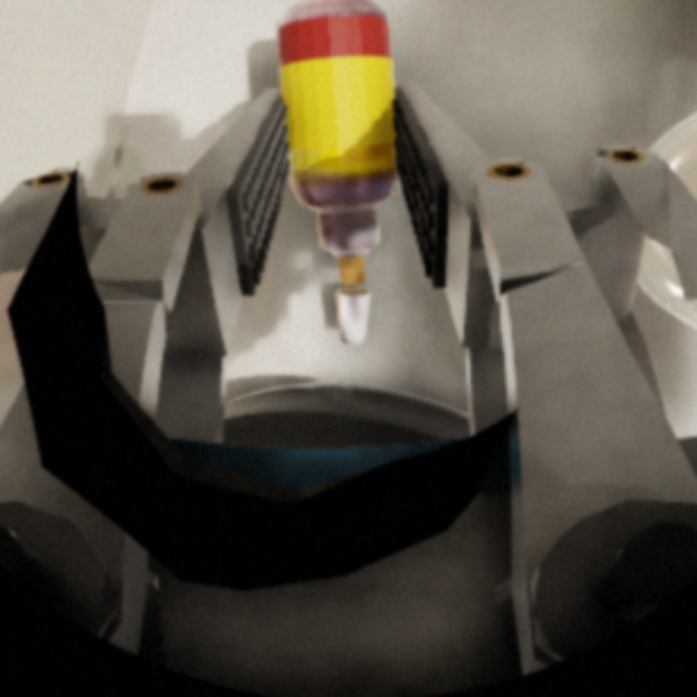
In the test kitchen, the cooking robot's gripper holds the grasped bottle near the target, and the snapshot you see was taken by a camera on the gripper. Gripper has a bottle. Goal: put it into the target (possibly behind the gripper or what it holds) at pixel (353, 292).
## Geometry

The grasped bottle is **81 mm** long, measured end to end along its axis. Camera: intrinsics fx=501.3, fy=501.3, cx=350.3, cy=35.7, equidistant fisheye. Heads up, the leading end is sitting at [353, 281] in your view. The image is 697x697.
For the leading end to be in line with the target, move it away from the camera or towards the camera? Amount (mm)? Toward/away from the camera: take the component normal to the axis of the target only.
Unclear from this view: probably between 0.0 mm and 13.0 mm away. I'd look again from closer, or from another side.
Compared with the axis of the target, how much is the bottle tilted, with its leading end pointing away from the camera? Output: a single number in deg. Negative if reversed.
+4.4
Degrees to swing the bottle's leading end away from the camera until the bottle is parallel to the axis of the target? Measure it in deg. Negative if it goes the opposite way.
-4.4
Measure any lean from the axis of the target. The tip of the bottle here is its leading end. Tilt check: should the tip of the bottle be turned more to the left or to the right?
left
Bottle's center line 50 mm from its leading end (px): [339, 112]
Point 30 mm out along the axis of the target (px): [354, 197]
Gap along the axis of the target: 5.5 mm
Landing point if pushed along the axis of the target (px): [352, 298]
